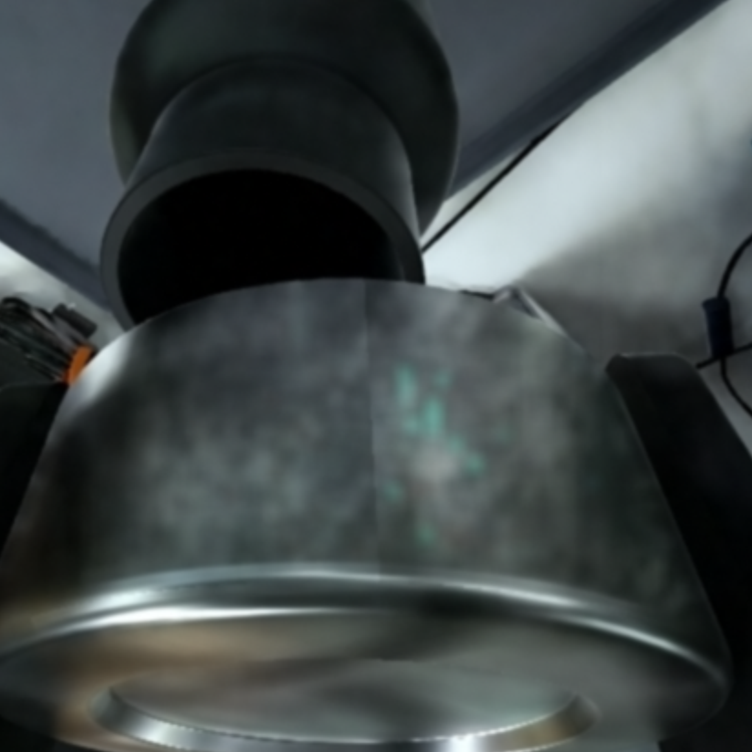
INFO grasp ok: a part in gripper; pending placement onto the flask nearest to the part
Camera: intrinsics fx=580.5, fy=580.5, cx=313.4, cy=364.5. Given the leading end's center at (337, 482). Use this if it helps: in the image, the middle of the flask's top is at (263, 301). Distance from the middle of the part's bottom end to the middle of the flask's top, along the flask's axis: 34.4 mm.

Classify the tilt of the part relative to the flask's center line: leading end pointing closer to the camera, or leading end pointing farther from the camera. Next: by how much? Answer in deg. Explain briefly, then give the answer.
Leading end at (337, 482)
20 mm back along its center line: (339, 691)
If it were straight, that would be at (336, 690)
The difference has a component of 1.6 px farther from the camera
At about 3.45 px/mm, that's 1.6 / 3.45 = 0.5 mm
Its back end leans asin(0.5 / 20) = 1° that way, so its leading end points closer to the camera
Final answer: Closer, 1 degree

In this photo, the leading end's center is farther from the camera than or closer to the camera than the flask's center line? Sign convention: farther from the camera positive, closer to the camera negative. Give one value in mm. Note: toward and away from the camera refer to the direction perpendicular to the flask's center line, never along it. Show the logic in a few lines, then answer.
Leading end at (337, 482), flask at (263, 301)
Gap along the axis ≈ 34.4 mm
Pushed straight on, it lands at (338, 279)
Its miss has a component of 27.8 px closer to the camera
Scale that way ≈ 5.15 px/mm
Offset = 27.8 / 5.15 = 5.4 mm
Final answer: -5.4

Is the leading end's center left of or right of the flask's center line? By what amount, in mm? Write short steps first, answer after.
Leading end at (337, 482), flask at (263, 301)
Gap along the axis ≈ 34.4 mm
Pushed straight on, it lands at (338, 279)
Its miss has a component of 73.5 px right
Scale that way ≈ 6.65 px/mm
Offset = 73.5 / 6.65 = 11.1 mm
Final answer: Right, 11.1 mm

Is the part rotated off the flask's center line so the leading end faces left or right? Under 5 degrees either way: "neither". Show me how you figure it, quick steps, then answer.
Leading end at (337, 482)
20 mm back along its center line: (339, 691)
If it were straight, that would be at (336, 690)
The difference has a component of 3.6 px right
At about 11.91 px/mm, that's 3.6 / 11.91 = 0.3 mm
Its back end leans asin(0.3 / 20) = 1° that way, so its leading end points left
Final answer: neither

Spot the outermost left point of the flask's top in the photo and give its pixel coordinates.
(100, 288)

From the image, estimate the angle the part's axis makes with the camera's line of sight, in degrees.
60 degrees

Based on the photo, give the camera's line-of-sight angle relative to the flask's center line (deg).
41 degrees

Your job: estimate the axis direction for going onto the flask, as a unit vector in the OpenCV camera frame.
[0.03, -0.73, 0.68]

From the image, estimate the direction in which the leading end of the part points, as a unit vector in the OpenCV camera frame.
[0.02, -0.75, 0.66]
